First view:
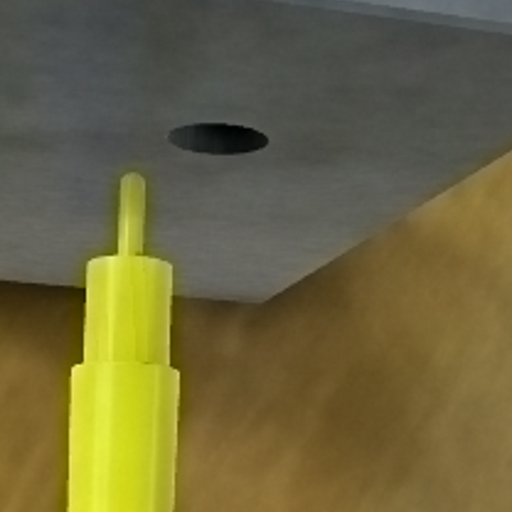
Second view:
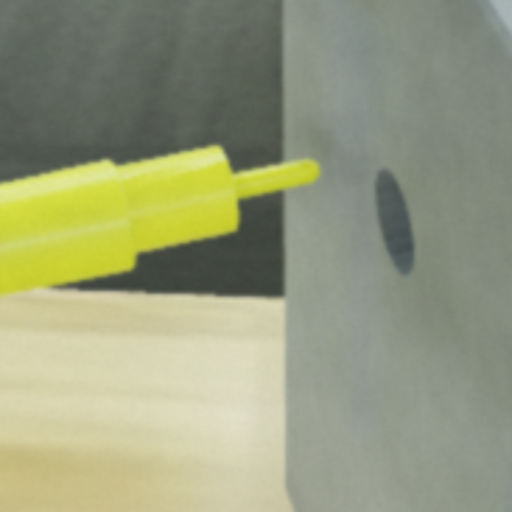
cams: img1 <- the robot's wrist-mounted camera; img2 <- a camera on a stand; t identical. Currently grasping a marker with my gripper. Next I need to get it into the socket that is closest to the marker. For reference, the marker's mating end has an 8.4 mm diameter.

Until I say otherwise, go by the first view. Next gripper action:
Shift the marker 8.5 mm to the right and 2.4 mm further from the camera. Then slide it straight in.
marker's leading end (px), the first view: [133, 172]
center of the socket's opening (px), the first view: [217, 139]
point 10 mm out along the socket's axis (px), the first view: [213, 233]
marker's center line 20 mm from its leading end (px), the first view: [126, 367]
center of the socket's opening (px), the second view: [394, 222]
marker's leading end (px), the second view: [319, 168]
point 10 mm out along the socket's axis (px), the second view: [295, 245]
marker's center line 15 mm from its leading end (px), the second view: [172, 200]
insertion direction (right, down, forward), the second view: [0.96, -0.24, 0.16]
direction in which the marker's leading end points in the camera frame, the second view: [0.96, -0.22, 0.19]
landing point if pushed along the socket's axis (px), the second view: [364, 158]
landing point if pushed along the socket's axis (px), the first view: [135, 128]
